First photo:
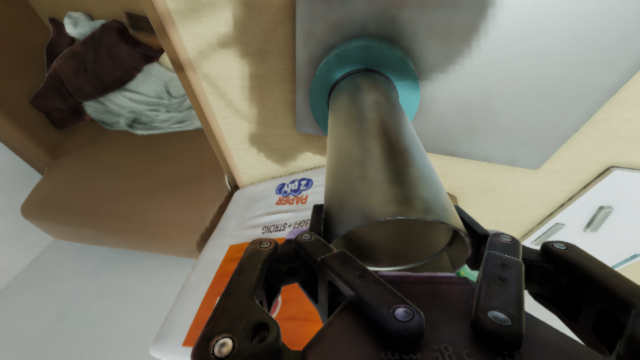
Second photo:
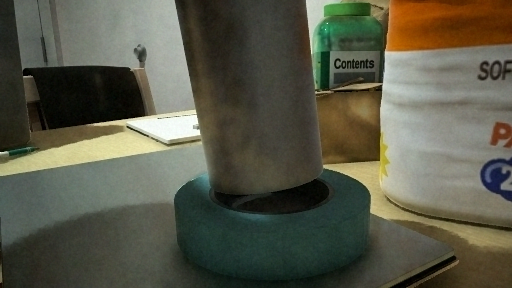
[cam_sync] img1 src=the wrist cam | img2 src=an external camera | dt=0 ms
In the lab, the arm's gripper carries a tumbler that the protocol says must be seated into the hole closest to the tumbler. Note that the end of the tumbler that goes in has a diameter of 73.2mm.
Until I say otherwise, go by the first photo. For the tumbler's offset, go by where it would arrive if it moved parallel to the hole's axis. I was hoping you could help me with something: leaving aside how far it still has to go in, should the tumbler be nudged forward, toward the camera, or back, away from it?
back
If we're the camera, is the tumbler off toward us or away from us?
toward us
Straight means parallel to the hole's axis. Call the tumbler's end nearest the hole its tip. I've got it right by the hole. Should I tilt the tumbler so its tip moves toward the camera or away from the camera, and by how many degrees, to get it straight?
Tip toward the camera, 2.7°
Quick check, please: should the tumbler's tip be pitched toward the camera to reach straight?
Yes
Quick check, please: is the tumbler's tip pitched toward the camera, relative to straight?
No
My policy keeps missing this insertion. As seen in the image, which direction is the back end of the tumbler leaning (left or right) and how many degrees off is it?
Right, 7.8 degrees
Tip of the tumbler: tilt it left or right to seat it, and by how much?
Right by 7.8°
